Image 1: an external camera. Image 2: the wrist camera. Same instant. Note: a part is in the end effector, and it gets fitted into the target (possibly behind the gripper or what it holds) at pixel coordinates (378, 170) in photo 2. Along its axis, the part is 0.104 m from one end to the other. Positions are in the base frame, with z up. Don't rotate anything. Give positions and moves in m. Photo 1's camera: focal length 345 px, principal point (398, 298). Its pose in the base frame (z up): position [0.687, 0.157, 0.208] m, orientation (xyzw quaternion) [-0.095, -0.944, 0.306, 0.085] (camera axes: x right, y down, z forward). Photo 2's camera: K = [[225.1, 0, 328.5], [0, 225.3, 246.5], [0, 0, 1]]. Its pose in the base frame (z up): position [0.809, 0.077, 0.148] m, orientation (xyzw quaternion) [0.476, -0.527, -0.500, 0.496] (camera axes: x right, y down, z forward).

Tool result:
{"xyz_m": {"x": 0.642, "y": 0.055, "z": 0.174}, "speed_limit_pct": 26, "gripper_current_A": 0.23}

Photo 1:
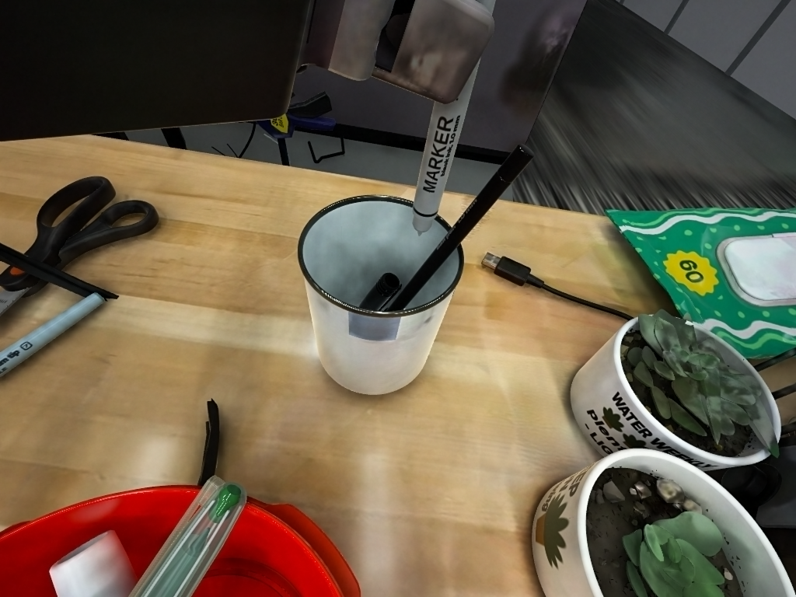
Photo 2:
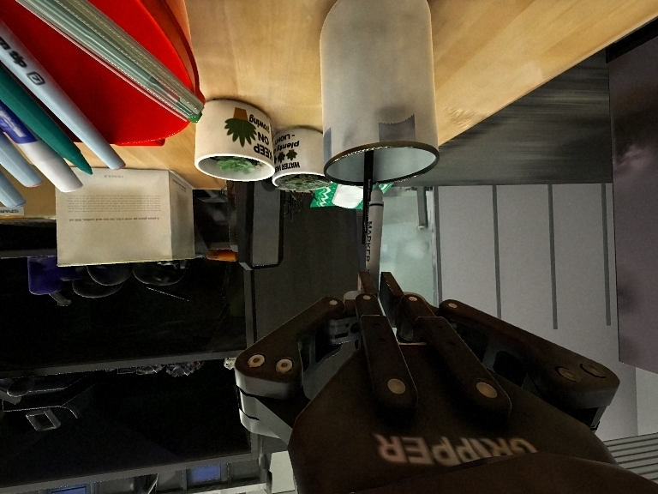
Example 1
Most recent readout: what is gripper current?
0.23 A

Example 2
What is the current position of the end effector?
{"x": 0.642, "y": 0.055, "z": 0.174}
